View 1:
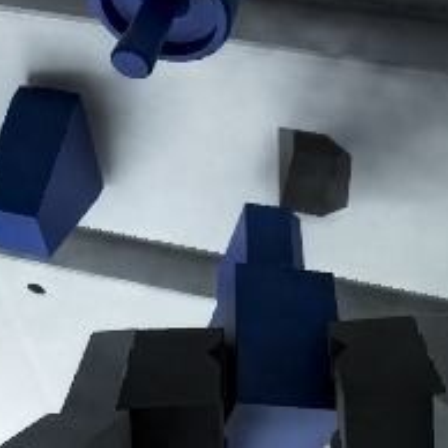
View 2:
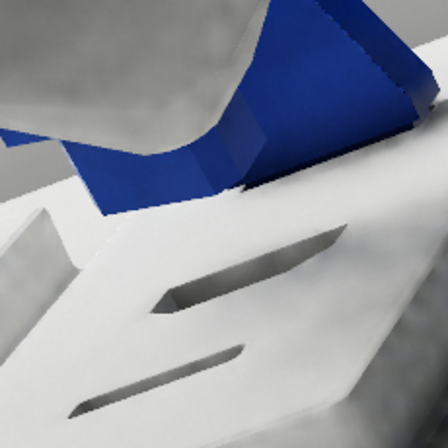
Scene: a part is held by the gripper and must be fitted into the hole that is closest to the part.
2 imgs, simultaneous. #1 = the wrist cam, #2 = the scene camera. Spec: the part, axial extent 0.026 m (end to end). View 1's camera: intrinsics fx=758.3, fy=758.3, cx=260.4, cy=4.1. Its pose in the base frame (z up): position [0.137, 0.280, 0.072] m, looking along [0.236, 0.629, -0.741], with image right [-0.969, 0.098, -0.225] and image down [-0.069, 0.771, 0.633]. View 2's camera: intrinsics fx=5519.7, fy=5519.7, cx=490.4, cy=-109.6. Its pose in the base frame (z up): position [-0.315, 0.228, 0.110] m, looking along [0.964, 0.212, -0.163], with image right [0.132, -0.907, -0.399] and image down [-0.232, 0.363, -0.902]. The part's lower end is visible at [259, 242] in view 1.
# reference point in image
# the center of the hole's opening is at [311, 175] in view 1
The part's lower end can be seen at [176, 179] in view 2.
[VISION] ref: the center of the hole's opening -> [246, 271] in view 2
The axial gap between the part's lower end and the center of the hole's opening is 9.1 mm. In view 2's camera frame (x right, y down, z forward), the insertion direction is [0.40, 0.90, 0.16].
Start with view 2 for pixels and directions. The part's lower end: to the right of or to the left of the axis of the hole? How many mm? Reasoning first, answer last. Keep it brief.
Leading end at [176, 179], hole at [246, 271]
Gap along the axis ≈ 9.1 mm
Pushed straight in, it lands at [216, 268]
Its miss has a component of 26.1 px to the left
Scale that way ≈ 11.05 px/mm
Offset = 26.1 / 11.05 = 2.4 mm
Answer: 2.4 mm left
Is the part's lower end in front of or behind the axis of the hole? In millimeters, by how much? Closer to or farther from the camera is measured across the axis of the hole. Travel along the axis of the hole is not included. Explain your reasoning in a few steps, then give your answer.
View 2: leading end at [176, 179], hole at [246, 271]
View 1: leading end at [259, 242], hole at [311, 175]
Let g be the gap along the axis, d the offset away from view 2's camera, and s the offset to the right in view 2
s ≈ -2.4 mm
In view 2 it looks 10.3 mm out along the axis: 0.98 g + 0.21 d = 10.3
In view 1 it looks -4.9 mm across the axis (right is positive): -0.89 d - 0.46 s = -4.9
Solving: g = 9.1 mm, d = 6.7 mm
Answer: 6.7 mm behind
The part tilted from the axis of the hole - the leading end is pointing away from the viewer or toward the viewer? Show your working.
If it were straight, the part would be seen about 79° from end-on
It's seen about 65° from end-on
Its rear end leans 79 - 65 = 14° toward the viewer, so its leading end points away from the viewer
Answer: away
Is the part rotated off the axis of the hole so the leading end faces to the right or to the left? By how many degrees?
4 degrees right
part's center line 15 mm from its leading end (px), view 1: [263, 349]
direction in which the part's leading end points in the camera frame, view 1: [-0.04, -0.63, 0.78]
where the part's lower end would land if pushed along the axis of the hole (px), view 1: [273, 188]
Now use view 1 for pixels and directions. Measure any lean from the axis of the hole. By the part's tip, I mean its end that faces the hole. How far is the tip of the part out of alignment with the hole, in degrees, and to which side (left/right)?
15 degrees, left
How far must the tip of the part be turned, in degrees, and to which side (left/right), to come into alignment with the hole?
15 degrees, right
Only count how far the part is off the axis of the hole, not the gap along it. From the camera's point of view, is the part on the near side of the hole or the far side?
The far side.
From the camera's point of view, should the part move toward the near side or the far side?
Toward the near side.
